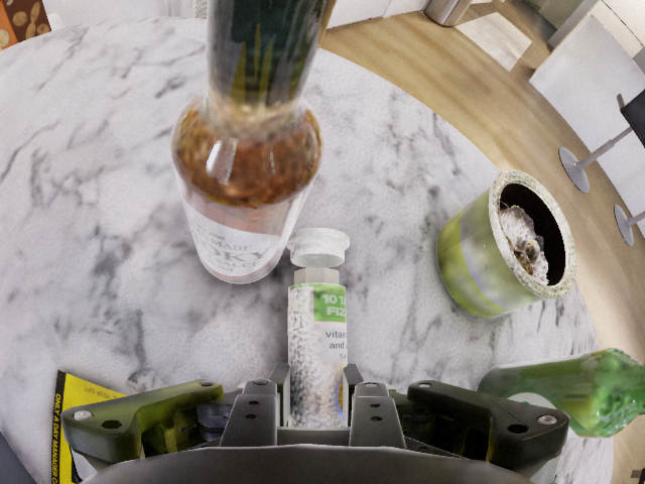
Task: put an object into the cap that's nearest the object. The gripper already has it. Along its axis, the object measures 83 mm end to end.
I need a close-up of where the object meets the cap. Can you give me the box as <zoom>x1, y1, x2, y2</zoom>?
<zoom>180, 220, 410, 450</zoom>
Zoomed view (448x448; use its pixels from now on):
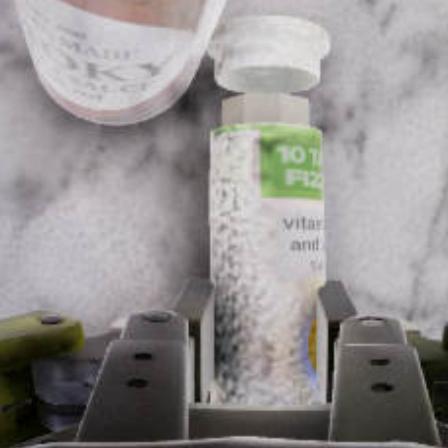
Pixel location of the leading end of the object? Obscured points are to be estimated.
[266, 103]
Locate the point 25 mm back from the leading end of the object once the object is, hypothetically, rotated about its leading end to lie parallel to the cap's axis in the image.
[266, 198]
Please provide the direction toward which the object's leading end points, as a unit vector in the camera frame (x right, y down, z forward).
[-0.01, -0.94, 0.33]
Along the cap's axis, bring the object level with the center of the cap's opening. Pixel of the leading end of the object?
[266, 77]
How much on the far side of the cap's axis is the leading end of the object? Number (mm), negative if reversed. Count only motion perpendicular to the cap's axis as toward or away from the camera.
-3
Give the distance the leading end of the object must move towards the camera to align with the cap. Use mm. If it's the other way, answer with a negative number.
-3
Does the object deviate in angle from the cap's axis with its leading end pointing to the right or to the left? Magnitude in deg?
0°
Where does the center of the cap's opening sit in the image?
[267, 80]
